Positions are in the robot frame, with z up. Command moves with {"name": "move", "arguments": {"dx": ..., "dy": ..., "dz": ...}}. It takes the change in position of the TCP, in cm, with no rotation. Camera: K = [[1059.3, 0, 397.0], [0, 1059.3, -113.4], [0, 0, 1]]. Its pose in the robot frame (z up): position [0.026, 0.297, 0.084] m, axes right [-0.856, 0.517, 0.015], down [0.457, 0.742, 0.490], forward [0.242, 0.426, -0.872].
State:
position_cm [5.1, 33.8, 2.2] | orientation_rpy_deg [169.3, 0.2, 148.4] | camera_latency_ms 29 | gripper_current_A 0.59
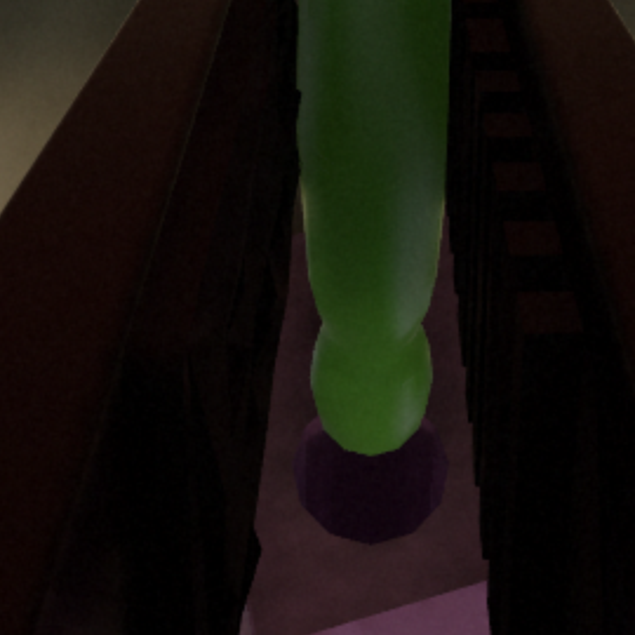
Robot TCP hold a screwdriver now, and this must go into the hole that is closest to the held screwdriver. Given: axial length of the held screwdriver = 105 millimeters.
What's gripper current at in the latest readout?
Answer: 0.59 A
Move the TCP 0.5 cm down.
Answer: {"name": "move", "arguments": {"dx": 0.0, "dy": 0.0, "dz": -0.5}}
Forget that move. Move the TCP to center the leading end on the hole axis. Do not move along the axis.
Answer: {"name": "move", "arguments": {"dx": 0.0, "dy": 0.0, "dz": 0.5}}
